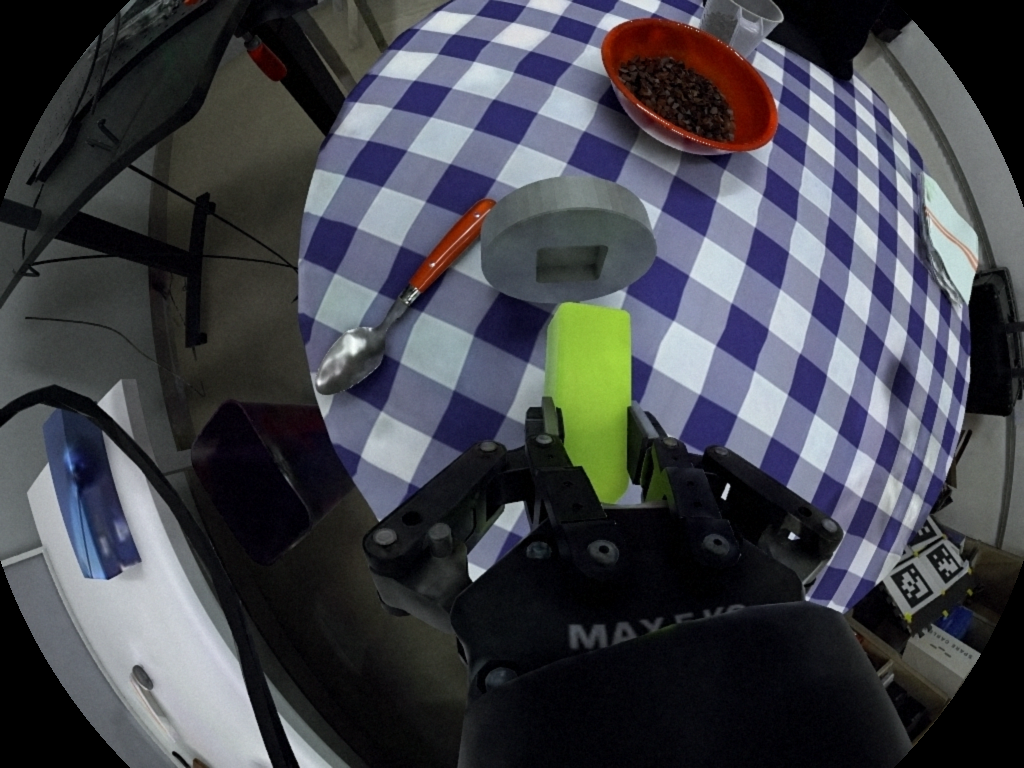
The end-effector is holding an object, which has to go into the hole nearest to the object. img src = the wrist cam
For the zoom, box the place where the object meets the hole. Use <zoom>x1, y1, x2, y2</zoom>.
<zoom>430, 220, 780, 570</zoom>
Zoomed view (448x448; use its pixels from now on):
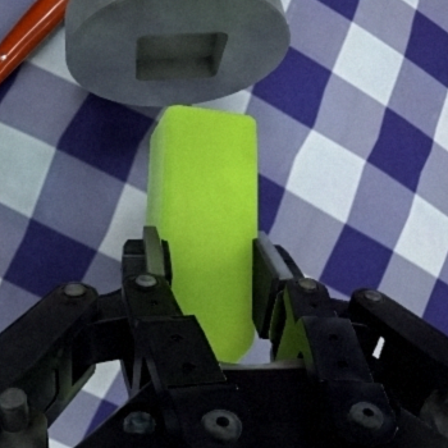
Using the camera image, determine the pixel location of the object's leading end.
[200, 124]
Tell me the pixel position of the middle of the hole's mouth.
[179, 58]
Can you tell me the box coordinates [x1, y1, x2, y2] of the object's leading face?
[150, 101, 257, 143]
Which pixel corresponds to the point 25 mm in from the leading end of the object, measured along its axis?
[199, 188]
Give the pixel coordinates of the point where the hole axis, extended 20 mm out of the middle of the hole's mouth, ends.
[186, 101]
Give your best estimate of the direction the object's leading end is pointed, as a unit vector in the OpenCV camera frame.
[0.07, -0.98, 0.21]
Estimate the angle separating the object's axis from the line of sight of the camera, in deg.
67
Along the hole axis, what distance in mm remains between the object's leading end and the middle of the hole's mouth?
30 mm
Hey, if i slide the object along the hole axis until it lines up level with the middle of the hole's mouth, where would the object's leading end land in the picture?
[190, 57]
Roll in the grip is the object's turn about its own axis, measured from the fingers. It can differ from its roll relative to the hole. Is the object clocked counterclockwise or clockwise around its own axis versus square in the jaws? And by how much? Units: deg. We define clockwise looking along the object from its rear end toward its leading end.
7° clockwise
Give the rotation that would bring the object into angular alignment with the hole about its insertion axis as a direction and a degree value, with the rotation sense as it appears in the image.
anticlockwise 9 deg
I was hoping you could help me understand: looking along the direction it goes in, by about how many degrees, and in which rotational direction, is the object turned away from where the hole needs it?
9° clockwise
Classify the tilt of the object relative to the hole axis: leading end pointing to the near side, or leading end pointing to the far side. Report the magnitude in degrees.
0°
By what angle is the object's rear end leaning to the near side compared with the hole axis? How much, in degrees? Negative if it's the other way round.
0
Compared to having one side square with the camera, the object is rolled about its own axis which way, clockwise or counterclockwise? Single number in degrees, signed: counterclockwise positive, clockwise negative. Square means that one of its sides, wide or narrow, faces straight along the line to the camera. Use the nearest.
-17
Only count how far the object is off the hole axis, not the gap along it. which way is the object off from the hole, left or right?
right
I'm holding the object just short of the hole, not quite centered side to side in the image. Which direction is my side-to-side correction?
Leftward.
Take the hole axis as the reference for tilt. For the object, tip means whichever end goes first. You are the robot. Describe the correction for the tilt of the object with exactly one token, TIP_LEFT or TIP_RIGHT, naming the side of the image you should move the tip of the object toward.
TIP_LEFT
